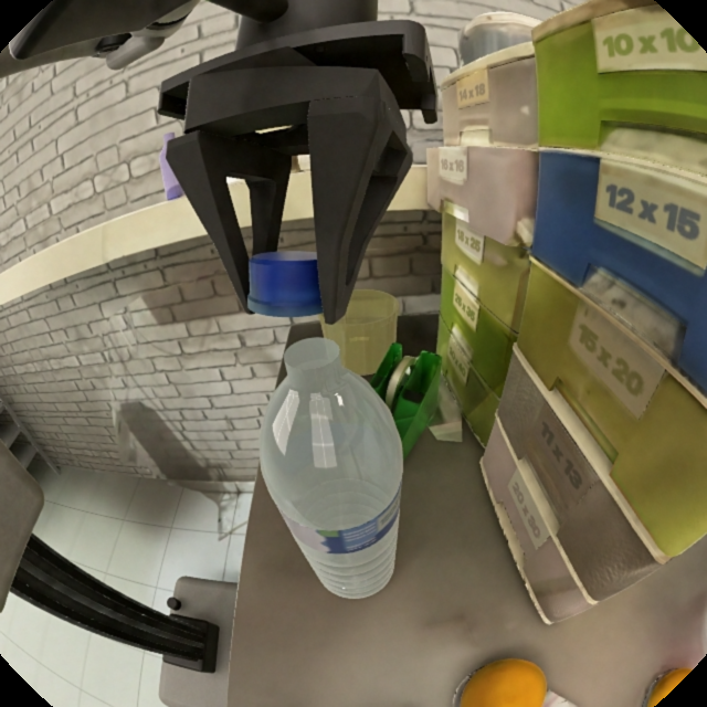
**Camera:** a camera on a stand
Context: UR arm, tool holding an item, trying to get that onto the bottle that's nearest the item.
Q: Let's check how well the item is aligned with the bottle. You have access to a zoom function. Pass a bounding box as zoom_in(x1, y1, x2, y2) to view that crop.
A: zoom_in(180, 220, 390, 430)
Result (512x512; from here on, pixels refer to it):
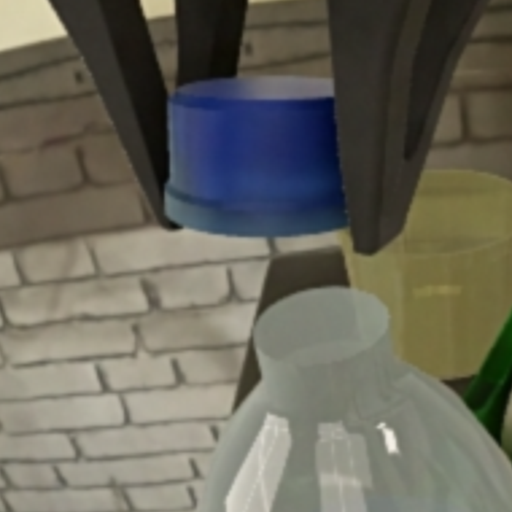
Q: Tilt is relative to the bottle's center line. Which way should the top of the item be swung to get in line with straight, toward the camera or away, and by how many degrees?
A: Toward the camera, 7.9°
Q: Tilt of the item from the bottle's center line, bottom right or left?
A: Left
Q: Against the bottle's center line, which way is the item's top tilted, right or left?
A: Right
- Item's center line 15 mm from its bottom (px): (270, 116)
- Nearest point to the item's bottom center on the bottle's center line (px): (298, 194)
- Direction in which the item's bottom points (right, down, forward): [-0.06, 0.91, 0.41]
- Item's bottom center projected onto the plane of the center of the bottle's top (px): (295, 334)
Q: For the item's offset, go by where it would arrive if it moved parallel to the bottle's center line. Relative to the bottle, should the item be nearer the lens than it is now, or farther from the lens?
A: Farther
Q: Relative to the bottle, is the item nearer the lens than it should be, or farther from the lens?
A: Nearer
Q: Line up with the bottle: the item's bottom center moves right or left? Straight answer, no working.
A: Right
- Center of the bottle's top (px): (320, 323)
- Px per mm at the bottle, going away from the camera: 2.9
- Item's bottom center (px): (270, 204)
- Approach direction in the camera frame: [0.07, 0.82, 0.56]
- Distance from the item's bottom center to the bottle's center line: 5.4 mm
